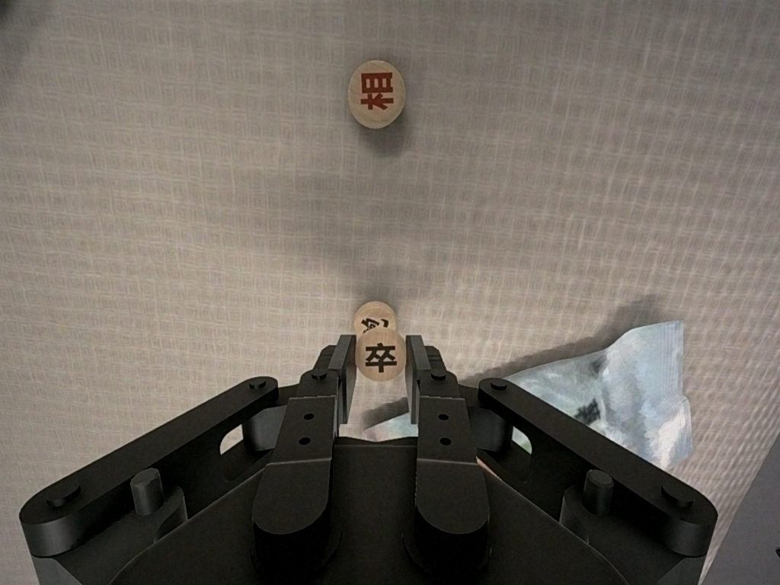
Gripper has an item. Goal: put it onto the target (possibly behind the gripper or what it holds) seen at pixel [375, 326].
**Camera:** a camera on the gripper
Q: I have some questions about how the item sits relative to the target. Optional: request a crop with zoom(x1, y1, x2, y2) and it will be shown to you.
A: zoom(310, 260, 440, 390)
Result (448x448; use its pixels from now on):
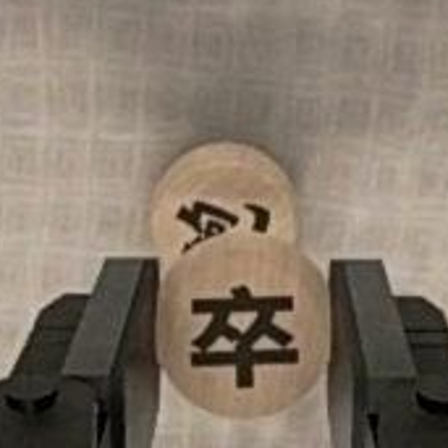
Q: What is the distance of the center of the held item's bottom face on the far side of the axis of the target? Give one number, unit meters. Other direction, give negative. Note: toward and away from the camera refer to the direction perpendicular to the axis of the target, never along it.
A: -0.0025
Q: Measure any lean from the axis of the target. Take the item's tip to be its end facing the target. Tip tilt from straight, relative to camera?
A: 11° away from the camera.
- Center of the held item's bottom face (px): (244, 310)
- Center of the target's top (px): (224, 230)
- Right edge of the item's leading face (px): (329, 312)
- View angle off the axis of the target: 26°
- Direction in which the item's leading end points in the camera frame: [-0.01, -0.15, 0.99]
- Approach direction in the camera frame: [-0.02, -0.34, 0.94]
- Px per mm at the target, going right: 6.2
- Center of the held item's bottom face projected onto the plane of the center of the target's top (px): (245, 217)
